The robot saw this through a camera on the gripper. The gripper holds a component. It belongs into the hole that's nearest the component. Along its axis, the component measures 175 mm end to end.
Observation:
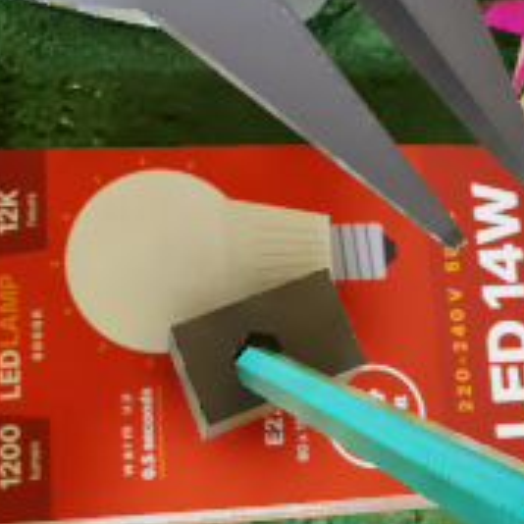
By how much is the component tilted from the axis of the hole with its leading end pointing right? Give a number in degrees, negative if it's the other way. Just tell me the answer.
-7
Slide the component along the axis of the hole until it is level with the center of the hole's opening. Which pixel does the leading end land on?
(254, 368)
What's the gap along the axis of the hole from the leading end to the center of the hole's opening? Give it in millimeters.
Hard to tell from nearly end-on: about 0 to 21 mm. A look from the side would settle it.
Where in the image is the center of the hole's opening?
(258, 356)
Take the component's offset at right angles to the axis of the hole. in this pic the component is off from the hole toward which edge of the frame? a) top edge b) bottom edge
b
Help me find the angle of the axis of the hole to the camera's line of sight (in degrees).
9
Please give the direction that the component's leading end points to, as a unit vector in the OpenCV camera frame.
[-0.24, 0.05, 0.97]
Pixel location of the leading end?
(255, 366)
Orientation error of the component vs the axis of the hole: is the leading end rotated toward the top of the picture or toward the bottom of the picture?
up
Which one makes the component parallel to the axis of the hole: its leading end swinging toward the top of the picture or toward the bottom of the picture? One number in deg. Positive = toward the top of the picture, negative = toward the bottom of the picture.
-13
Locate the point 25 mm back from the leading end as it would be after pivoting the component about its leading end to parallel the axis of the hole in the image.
(266, 345)
